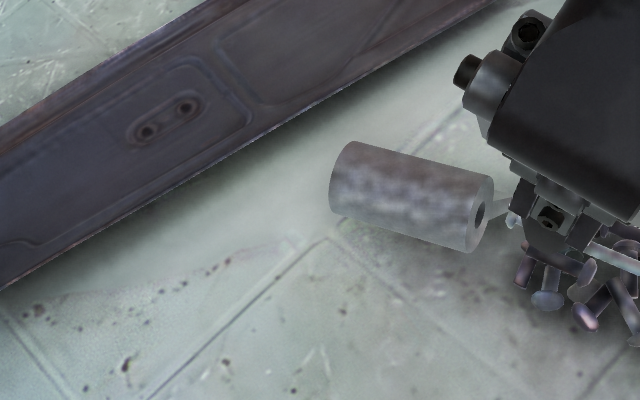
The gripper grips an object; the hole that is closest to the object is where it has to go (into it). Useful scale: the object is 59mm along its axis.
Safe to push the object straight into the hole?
Not yet. Tilt the object's tail end 7 deg up in the image, pivoting on its leading end. Move the object 3 mm down in the image and 1 mm closer to the camera. Then push it straight in.
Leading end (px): (508, 213)
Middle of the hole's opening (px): (480, 215)
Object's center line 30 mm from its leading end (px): (612, 257)
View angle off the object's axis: 76 deg
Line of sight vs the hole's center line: 76 deg
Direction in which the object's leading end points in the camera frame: [-0.82, -0.38, 0.43]
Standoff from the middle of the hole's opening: 7 mm
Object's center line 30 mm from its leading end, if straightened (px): (617, 243)
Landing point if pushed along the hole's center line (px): (483, 206)
